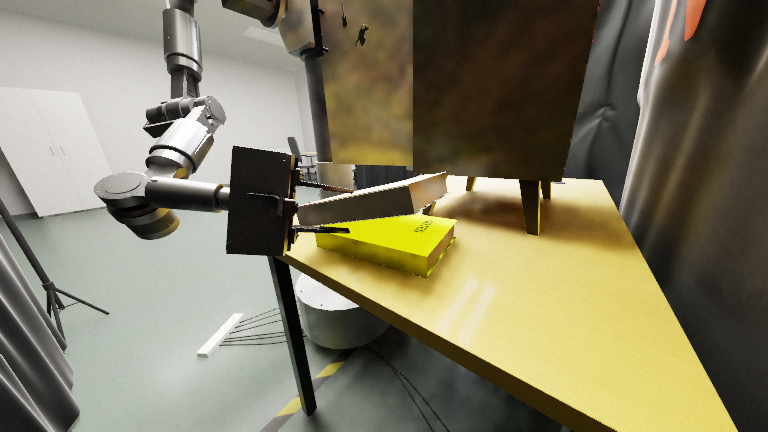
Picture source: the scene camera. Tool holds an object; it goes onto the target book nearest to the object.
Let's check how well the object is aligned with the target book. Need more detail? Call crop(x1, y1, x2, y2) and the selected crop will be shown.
crop(120, 60, 440, 380)
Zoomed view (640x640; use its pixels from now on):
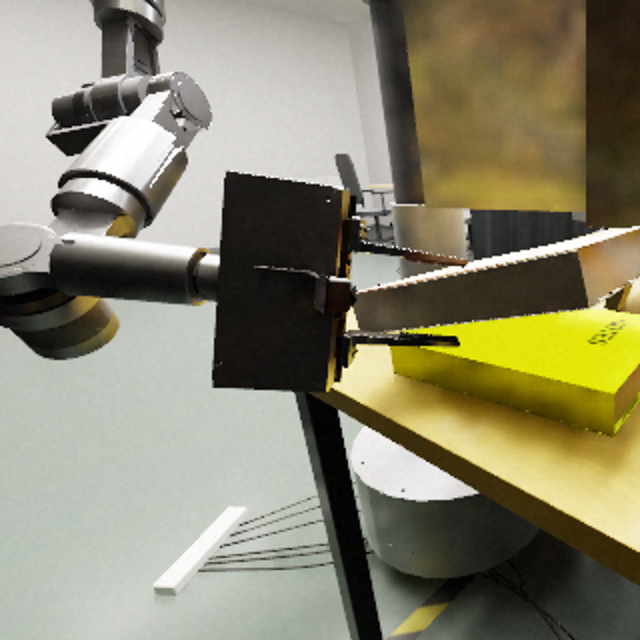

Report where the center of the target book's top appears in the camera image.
(534, 328)

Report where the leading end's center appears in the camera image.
(512, 300)

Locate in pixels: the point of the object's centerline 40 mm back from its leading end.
(502, 258)

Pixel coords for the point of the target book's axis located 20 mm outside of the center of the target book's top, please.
(533, 310)

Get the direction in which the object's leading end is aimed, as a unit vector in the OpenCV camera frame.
[0.22, 0.96, 0.16]

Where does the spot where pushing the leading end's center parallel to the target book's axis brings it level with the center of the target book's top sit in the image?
(514, 337)

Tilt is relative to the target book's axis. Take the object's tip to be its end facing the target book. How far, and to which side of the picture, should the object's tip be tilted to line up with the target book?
11° to the left

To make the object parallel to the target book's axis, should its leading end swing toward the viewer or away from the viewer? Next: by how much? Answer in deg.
away, 9 deg

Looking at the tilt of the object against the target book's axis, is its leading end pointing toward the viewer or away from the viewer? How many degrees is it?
toward, 9 deg

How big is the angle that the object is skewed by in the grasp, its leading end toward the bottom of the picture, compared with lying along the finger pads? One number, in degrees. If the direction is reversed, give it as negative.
70

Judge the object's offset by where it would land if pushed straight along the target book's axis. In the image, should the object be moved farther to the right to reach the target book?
Yes

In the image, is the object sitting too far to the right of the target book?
No

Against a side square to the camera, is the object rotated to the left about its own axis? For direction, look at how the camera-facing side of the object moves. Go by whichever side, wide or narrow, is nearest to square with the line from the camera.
yes

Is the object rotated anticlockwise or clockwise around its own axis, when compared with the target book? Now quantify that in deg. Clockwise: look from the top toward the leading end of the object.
0 deg

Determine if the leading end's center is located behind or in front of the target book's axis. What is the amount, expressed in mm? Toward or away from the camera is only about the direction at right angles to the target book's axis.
Hard to tell from this view: somewhere between 35.0 mm in front and 11.0 mm in front. I'd look again from closer, or from another side.
